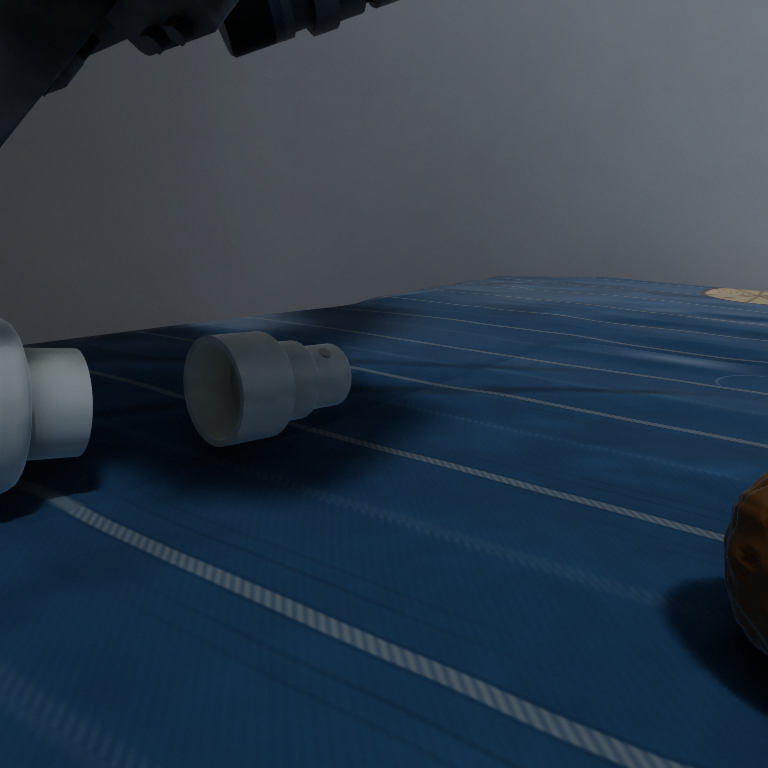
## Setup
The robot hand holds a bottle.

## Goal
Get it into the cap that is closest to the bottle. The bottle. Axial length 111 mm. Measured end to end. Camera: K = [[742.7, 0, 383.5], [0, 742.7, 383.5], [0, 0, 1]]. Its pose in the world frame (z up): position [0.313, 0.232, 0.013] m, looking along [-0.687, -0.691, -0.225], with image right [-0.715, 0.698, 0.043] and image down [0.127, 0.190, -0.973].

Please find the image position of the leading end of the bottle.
(75, 402)
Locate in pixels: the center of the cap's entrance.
(212, 391)
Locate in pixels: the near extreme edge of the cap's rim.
(239, 387)
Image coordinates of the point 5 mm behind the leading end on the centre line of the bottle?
(47, 403)
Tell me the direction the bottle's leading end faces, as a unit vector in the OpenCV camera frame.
[0.78, -0.02, 0.63]
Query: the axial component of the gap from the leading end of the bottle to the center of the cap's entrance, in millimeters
29.9 mm
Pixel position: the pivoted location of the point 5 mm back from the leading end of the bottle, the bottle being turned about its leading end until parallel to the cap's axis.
(48, 406)
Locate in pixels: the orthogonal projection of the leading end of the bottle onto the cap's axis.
(75, 411)
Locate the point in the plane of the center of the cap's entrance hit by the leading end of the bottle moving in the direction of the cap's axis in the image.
(212, 383)
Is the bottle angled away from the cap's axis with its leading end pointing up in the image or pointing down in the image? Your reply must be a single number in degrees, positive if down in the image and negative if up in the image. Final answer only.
6
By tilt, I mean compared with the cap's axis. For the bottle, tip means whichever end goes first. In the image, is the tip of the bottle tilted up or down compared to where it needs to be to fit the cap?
down
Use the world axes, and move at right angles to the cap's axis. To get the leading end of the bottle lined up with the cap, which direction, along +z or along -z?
-z
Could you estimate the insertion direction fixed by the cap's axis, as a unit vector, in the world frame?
[-1.00, 0.00, -0.01]
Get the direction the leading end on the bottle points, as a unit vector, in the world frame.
[-0.99, 0.10, -0.09]
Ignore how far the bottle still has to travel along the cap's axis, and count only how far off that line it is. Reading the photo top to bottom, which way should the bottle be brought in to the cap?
Toward the bottom
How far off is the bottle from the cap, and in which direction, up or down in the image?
1.6 mm up
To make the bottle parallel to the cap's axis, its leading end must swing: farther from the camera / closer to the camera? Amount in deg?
Farther, 4°
